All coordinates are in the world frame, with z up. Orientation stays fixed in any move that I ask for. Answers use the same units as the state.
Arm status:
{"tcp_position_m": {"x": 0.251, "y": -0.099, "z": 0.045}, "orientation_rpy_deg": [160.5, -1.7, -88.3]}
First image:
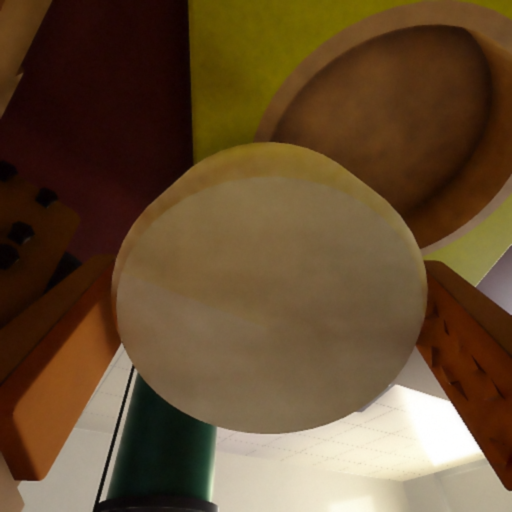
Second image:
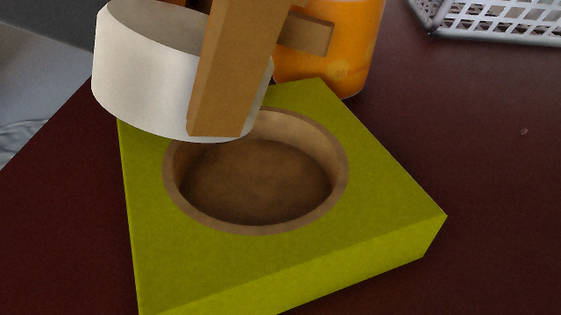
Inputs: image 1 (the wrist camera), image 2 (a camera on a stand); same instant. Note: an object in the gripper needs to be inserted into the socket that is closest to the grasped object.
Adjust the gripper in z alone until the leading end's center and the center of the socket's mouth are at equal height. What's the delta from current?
{"x": 0.000, "y": 0.000, "z": -0.011}

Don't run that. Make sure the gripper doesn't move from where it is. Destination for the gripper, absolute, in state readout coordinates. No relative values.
{"x": 0.251, "y": -0.099, "z": 0.045}
